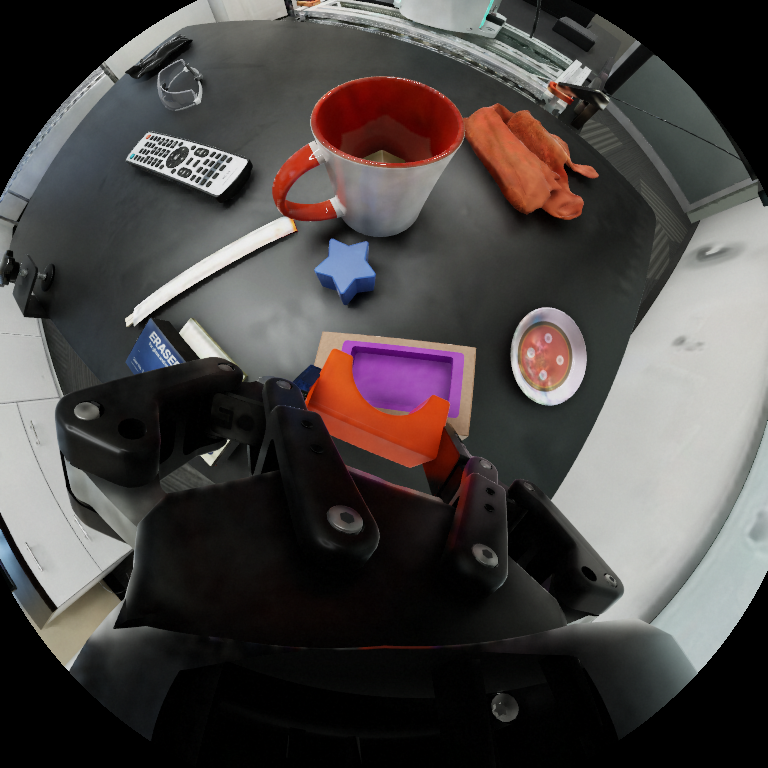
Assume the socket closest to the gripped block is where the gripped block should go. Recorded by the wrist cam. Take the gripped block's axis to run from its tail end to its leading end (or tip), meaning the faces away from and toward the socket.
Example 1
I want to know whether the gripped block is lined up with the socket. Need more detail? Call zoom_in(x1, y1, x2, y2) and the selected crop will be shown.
zoom_in(230, 310, 480, 560)
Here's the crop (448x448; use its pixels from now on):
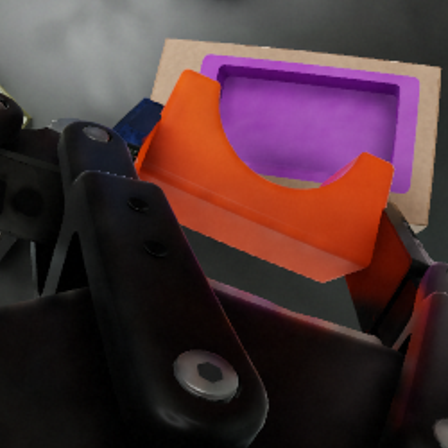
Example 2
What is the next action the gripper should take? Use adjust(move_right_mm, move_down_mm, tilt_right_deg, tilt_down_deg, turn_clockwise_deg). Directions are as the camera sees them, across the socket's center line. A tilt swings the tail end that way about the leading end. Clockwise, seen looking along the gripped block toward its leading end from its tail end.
adjust(14.6, -31.9, -26, 8, -10)
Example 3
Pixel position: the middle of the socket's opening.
(301, 119)
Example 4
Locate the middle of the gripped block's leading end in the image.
(244, 199)
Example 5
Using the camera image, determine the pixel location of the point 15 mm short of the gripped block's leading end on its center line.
(260, 184)
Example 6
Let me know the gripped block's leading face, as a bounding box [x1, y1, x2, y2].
[126, 114, 349, 284]
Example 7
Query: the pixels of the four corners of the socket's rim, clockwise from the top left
(219, 64), (400, 84), (390, 181), (200, 155)
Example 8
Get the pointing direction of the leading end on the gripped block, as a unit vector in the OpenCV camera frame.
[-0.32, 0.39, 0.86]
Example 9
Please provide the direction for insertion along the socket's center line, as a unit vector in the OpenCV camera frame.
[0.12, 0.28, 0.95]
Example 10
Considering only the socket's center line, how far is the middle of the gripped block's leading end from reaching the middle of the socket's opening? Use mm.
26 mm
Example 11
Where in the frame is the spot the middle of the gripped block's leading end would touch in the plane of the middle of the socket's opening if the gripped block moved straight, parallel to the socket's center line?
(258, 212)
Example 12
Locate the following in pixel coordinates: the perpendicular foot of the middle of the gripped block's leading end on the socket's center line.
(294, 93)
